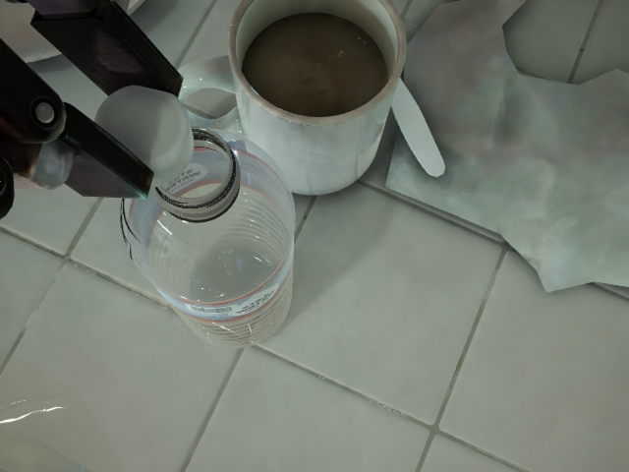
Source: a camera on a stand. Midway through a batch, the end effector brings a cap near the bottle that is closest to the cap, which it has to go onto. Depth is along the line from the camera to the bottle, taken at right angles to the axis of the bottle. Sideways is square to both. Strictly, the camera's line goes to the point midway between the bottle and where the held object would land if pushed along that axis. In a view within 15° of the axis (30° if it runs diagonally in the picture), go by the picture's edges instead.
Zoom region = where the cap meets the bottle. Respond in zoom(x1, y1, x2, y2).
zoom(50, 0, 300, 250)
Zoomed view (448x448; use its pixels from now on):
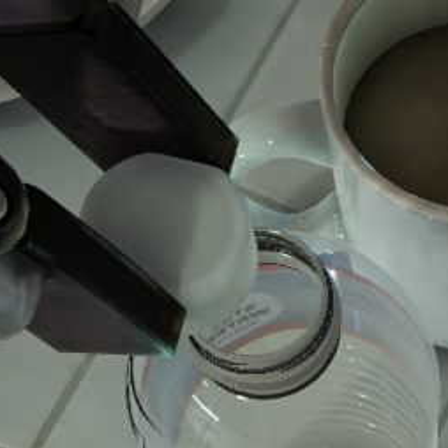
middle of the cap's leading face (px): x=174, y=260
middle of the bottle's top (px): x=253, y=291
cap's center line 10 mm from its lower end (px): x=166, y=232
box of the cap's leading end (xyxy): [89, 185, 258, 337]
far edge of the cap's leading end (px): x=146, y=189
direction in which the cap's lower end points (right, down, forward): [-0.10, 0.29, 0.95]
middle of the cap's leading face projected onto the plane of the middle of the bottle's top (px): x=186, y=285

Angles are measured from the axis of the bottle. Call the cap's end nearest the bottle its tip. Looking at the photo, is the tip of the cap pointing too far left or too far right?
It's pointing too far left.

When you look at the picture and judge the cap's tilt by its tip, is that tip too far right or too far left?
The tip is too far left.

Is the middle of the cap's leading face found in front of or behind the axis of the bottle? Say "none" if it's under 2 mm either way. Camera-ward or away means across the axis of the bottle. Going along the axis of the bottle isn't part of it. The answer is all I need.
behind

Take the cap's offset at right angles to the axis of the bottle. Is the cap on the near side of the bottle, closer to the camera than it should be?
No

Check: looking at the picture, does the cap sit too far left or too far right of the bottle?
Too far left

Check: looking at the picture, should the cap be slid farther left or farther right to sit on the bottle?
Farther right
